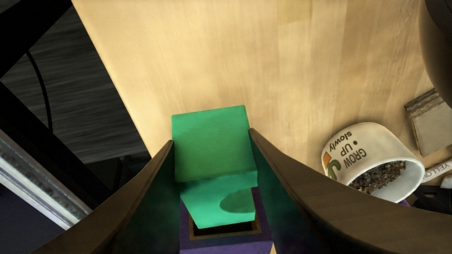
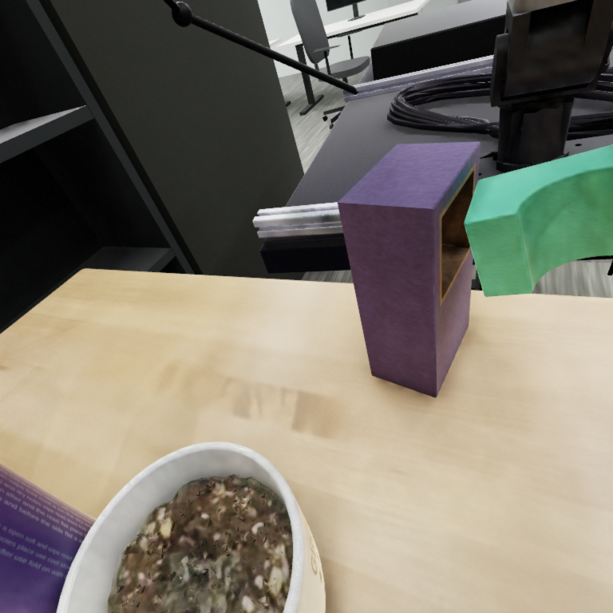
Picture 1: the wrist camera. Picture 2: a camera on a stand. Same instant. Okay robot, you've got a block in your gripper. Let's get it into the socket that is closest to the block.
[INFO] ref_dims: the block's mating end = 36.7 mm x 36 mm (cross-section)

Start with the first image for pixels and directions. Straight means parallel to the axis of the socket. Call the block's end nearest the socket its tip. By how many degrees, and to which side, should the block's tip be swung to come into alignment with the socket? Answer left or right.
5 degrees, left

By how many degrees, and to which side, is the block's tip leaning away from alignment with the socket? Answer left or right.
5 degrees, right

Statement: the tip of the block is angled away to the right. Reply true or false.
true

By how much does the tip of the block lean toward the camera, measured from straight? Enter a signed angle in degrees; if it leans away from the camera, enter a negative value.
-16°

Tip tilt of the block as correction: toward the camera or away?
As correction, the tip should be tilted 16° toward the camera.

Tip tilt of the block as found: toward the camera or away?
As found, the tip is tilted 16° away from the camera.
